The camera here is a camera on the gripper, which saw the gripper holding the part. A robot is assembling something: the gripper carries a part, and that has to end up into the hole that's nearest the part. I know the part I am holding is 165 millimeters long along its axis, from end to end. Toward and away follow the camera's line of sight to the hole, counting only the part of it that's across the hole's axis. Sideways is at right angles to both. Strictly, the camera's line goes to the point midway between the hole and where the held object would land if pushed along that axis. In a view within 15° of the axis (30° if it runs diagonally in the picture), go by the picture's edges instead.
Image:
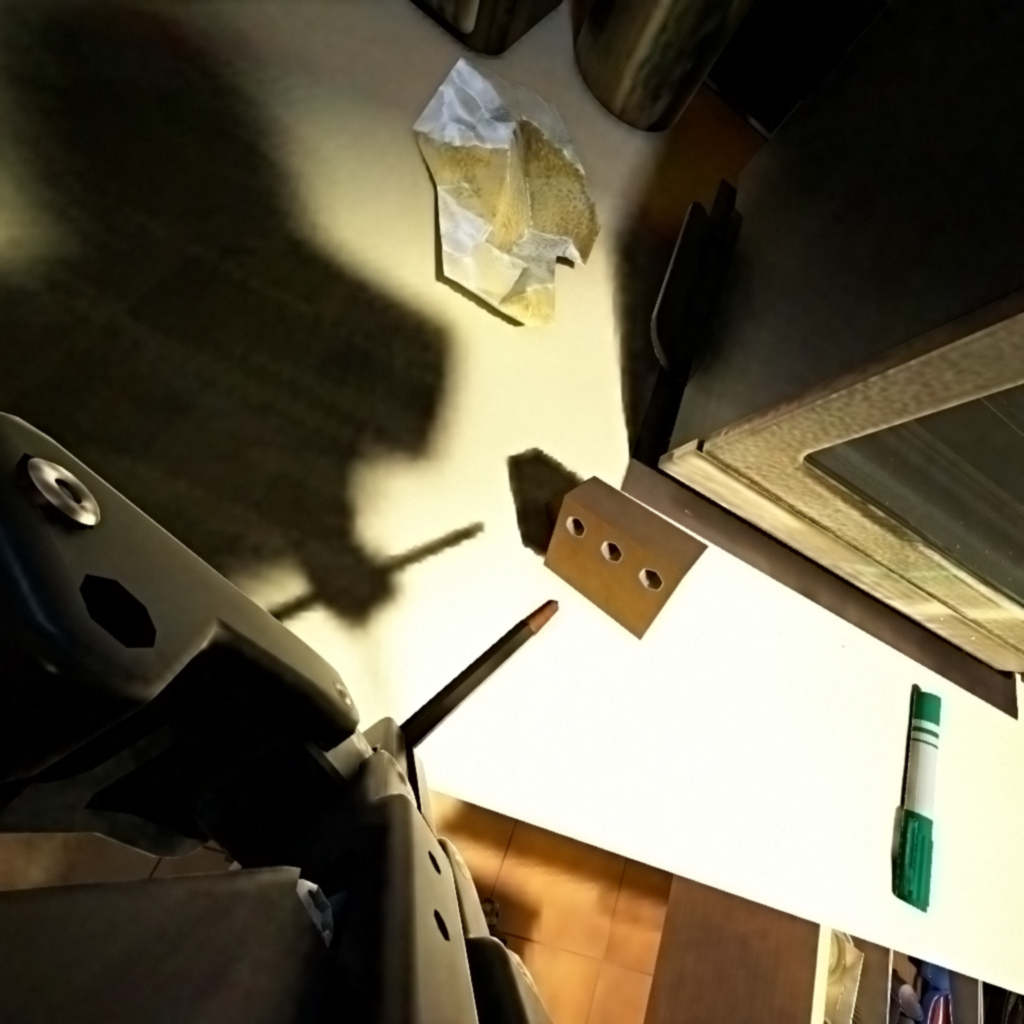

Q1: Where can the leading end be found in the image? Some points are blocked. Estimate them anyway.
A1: (558, 600)
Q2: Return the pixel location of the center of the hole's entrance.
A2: (611, 551)
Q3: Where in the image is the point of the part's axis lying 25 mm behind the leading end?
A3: (513, 641)
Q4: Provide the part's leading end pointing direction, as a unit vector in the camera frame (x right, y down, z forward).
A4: [0.68, -0.42, 0.60]
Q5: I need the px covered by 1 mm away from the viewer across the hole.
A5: 1.7
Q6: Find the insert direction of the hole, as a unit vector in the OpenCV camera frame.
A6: [0.67, -0.42, 0.61]
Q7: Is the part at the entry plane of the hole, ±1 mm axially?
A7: No
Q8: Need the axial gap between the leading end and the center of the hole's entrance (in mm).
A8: 35
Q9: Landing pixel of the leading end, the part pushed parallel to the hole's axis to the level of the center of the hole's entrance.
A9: (606, 556)
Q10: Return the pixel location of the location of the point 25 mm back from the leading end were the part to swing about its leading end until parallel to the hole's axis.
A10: (514, 641)
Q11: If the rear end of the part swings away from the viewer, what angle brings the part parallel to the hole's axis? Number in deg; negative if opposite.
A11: -1
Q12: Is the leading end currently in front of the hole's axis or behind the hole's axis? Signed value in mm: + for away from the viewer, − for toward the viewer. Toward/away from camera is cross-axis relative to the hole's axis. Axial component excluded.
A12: 4
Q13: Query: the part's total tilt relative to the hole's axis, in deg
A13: 1
